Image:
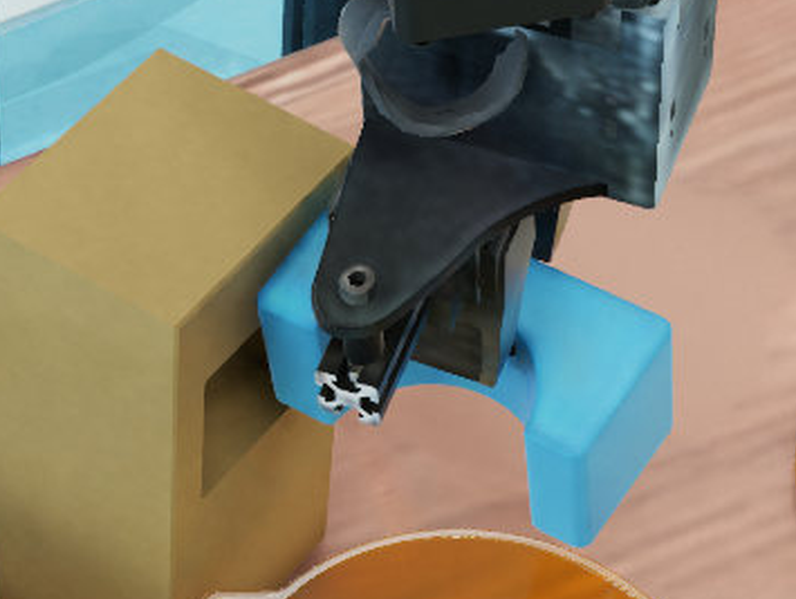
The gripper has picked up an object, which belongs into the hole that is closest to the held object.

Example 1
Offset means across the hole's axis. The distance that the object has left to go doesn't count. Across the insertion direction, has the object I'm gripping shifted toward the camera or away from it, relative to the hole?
It has shifted toward the camera.

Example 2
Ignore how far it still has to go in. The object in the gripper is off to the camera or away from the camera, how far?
To the camera, 6 mm.

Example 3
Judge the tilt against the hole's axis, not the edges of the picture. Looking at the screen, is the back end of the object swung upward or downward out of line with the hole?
upward

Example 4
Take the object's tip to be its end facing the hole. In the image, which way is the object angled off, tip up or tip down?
Tip down

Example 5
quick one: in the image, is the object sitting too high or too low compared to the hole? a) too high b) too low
a

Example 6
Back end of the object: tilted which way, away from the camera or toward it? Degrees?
Toward the camera, 3°

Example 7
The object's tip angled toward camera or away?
away

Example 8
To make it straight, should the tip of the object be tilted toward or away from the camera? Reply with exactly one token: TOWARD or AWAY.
TOWARD

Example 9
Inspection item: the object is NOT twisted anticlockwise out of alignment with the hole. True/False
False

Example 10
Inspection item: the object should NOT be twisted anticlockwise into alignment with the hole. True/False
True

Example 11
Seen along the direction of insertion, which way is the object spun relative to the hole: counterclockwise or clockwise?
It's spun counterclockwise.
